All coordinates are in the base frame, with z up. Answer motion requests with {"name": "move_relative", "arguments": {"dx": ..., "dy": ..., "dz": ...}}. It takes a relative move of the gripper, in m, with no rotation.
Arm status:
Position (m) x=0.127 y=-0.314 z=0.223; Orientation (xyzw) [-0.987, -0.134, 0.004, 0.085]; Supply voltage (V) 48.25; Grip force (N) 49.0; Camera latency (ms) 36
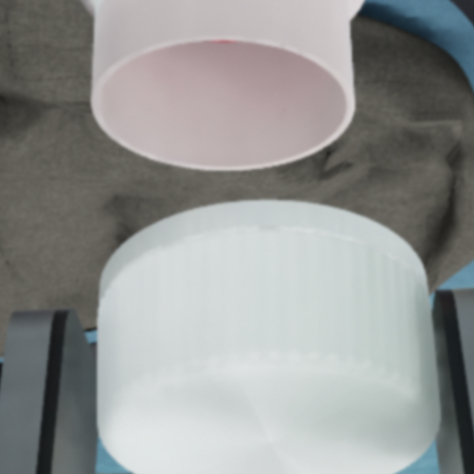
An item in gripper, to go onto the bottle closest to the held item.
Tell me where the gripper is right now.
x=0.127 y=-0.314 z=0.223
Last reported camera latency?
36 ms
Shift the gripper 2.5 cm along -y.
{"name": "move_relative", "arguments": {"dx": 0.000, "dy": -0.025, "dz": 0.000}}
